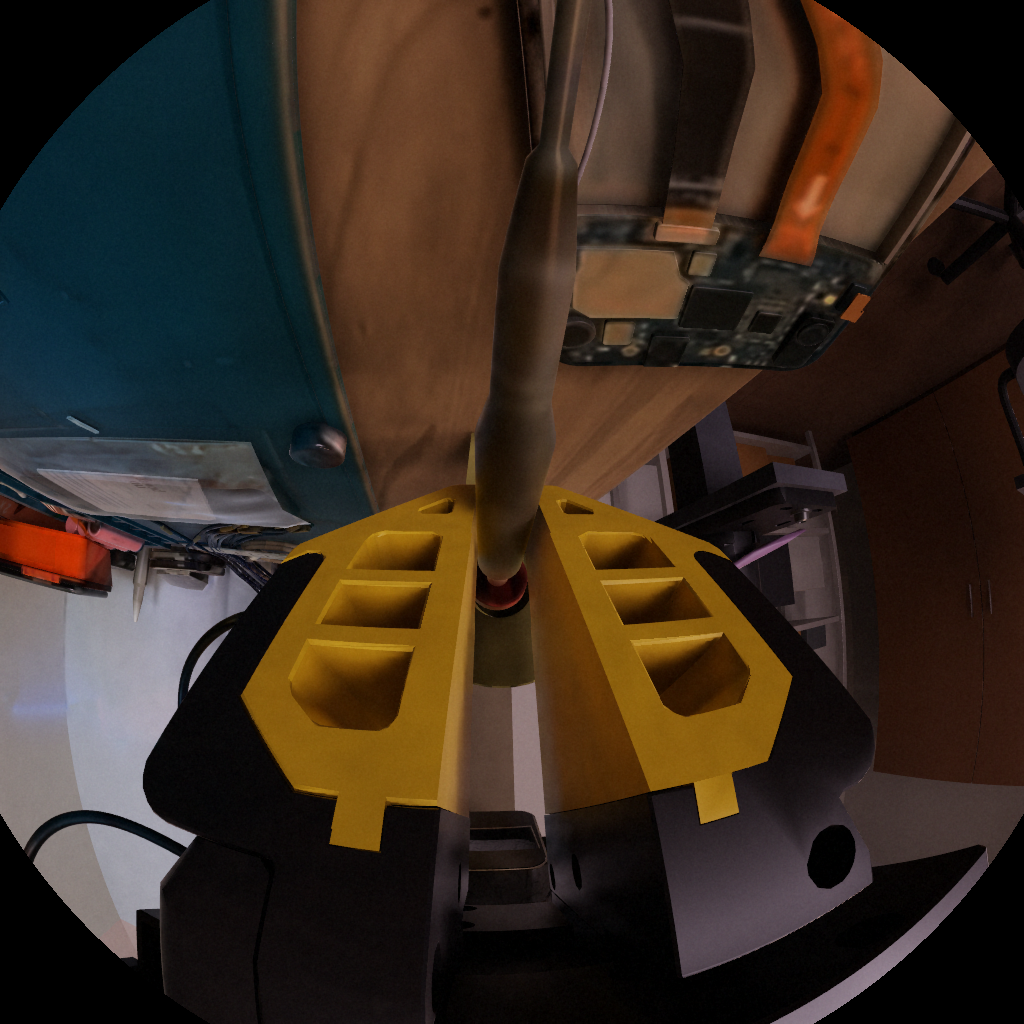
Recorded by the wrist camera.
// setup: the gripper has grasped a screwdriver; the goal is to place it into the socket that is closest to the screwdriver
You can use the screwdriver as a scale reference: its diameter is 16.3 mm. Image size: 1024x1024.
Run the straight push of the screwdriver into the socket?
Not yet. Tilt the screwdriver's back end 5 degrees left and 10 degrees down in the image, pivoting on its leading end. Then slide it straight in.
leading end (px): (496, 582)
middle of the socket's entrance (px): (499, 584)
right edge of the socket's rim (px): (533, 584)
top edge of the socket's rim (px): (499, 551)
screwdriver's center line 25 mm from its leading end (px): (500, 553)
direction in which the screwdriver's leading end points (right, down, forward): [-0.07, 0.43, 0.90]
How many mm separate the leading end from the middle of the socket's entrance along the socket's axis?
Hard to tell from nearly end-on: probably 6 to 19 mm. A side view would help.
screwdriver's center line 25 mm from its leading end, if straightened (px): (489, 571)
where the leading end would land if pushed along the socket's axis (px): (498, 585)
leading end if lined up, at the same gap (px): (498, 581)
